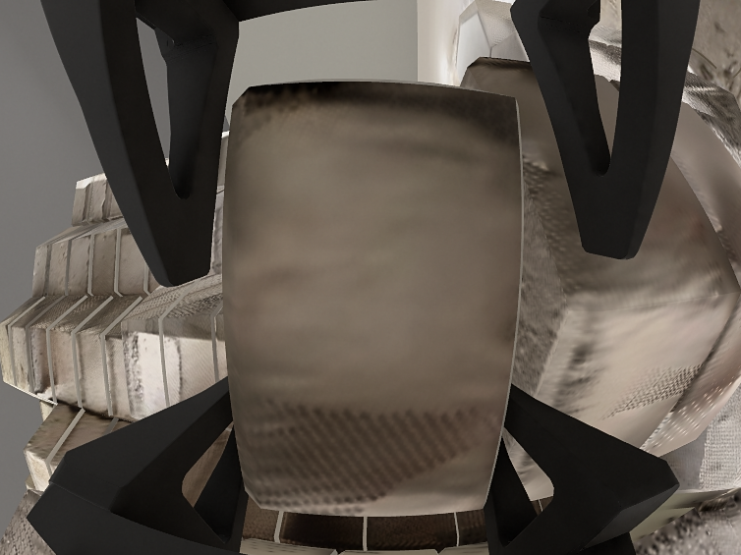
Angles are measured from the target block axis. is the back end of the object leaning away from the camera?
no
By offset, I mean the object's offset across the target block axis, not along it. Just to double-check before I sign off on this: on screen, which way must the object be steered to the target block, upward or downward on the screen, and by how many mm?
Downward, 1.2 mm
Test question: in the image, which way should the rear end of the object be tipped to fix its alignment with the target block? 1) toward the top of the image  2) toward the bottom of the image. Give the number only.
2
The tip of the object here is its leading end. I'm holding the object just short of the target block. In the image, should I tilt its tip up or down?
Up
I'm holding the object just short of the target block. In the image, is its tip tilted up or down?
Down
